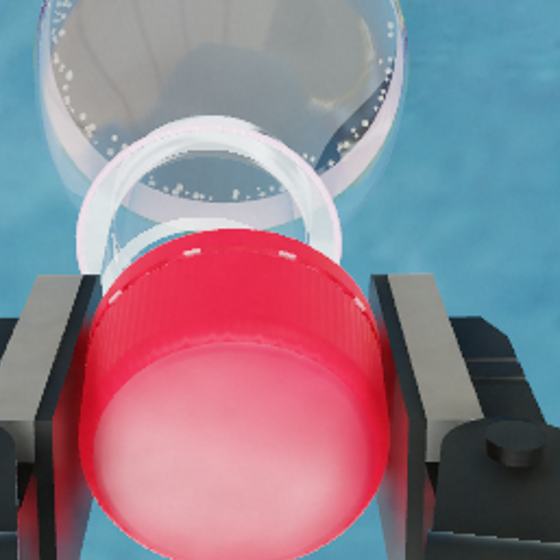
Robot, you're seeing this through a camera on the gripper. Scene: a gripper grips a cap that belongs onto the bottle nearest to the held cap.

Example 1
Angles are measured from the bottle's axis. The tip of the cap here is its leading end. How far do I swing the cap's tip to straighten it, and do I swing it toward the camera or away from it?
4°, away from the camera
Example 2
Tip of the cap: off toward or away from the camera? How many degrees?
Toward, 4°
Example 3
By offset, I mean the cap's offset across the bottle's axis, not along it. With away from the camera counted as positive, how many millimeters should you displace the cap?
2.3 mm
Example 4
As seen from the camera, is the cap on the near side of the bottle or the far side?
near
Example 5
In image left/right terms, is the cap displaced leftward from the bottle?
No
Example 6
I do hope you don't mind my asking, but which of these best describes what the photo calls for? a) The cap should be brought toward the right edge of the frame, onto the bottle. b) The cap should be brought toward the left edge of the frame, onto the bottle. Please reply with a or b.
b
